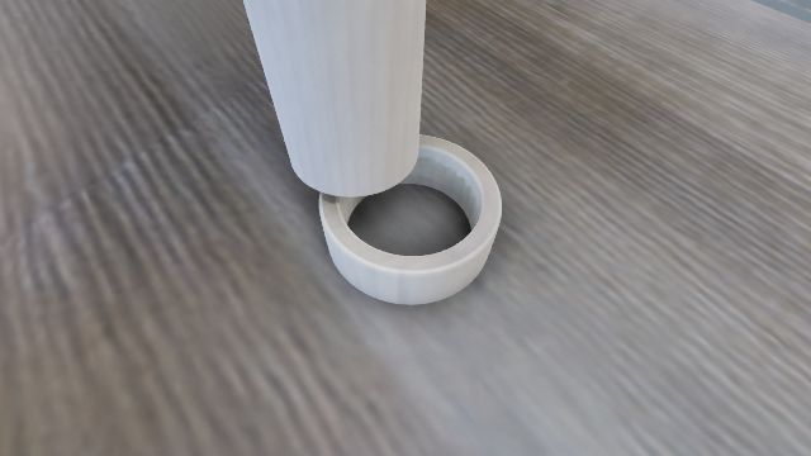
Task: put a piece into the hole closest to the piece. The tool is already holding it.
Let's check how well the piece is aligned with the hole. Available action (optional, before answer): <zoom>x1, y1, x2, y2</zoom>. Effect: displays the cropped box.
<zoom>130, 0, 540, 410</zoom>
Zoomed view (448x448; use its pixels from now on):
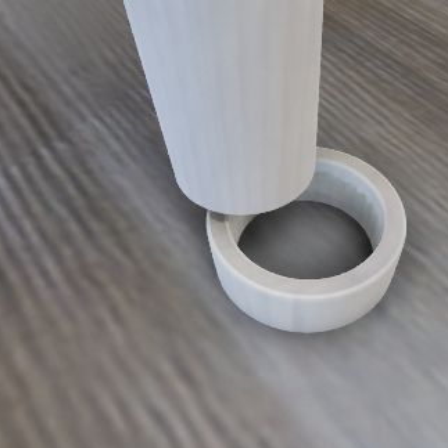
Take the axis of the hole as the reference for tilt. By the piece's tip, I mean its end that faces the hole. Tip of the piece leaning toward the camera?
Yes
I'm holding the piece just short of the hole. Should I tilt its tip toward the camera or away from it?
Away from the camera.
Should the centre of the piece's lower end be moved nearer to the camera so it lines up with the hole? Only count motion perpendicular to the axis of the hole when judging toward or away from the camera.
Yes
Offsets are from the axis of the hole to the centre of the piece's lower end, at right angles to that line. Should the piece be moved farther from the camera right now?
No
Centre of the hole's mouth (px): (306, 211)
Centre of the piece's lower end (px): (245, 163)
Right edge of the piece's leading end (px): (314, 161)
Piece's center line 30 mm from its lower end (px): (229, 22)
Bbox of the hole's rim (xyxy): [226, 157, 386, 278]
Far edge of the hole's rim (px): (301, 156)
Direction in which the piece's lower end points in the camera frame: [-0.02, 0.60, 0.80]
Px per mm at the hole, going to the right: 4.7
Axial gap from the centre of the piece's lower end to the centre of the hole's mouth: 4.0 mm
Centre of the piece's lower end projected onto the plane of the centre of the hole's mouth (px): (247, 176)
